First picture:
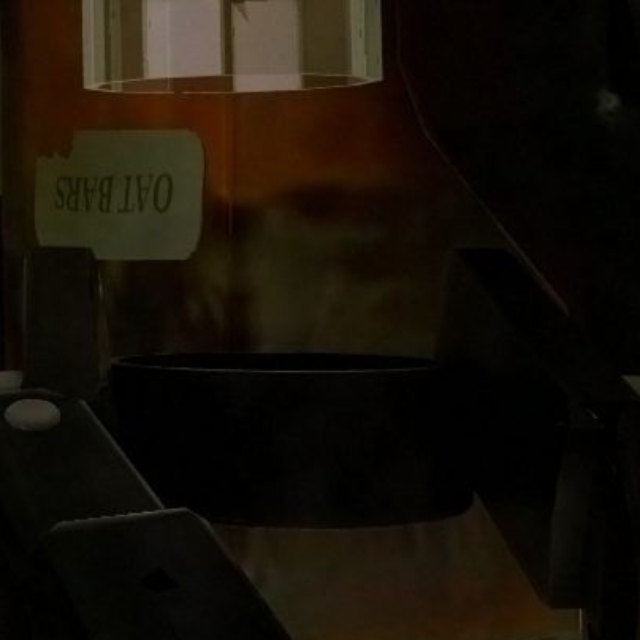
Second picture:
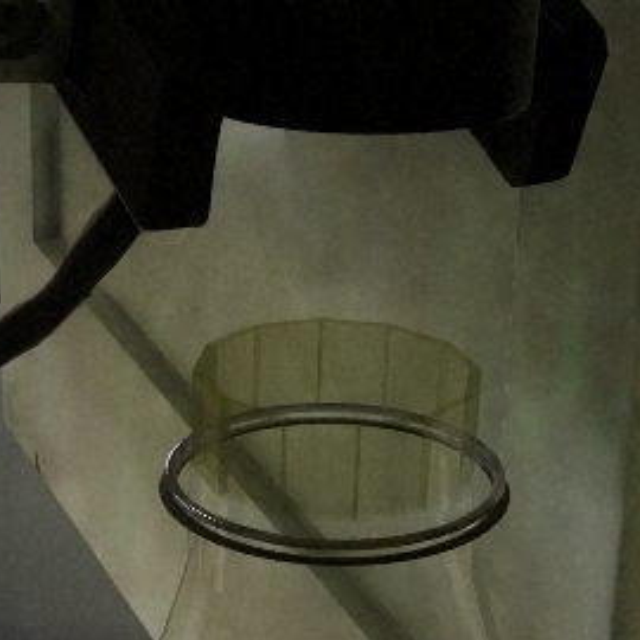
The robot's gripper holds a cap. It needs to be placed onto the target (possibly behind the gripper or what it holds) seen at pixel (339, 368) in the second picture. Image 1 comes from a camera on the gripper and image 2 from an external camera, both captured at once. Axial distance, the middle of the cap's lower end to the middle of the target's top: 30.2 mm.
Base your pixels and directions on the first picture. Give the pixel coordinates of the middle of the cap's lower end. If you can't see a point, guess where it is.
[276, 358]
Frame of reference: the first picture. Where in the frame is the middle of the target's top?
[229, 86]
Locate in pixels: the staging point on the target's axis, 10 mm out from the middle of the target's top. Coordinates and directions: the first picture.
[230, 174]
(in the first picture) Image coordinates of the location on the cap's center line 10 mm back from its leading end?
[280, 451]
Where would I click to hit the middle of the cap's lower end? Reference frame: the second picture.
[360, 99]
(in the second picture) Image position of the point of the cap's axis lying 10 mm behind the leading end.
[362, 9]
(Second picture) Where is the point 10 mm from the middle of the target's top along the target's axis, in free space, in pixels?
[341, 286]
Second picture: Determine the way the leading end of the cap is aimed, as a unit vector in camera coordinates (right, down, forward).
[-0.05, 0.93, 0.36]
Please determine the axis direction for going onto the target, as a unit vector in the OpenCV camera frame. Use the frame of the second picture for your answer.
[-0.07, 0.91, 0.42]
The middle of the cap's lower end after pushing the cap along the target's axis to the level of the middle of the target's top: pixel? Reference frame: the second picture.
[352, 349]
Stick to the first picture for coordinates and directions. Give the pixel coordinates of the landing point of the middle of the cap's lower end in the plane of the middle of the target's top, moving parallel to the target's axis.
[273, 83]
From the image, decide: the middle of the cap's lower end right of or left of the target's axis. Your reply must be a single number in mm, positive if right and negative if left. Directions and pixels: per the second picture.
1.5
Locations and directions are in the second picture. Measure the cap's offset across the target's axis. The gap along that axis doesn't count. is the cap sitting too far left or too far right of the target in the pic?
too far right
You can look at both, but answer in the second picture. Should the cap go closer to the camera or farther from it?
Closer
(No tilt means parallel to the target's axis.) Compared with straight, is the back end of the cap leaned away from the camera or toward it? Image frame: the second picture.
Away from the camera
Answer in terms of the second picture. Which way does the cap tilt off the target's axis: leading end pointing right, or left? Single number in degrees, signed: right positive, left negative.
1
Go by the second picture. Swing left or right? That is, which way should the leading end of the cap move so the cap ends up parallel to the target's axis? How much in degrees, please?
1° left
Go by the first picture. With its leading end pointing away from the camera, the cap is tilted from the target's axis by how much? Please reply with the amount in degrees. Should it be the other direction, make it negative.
3
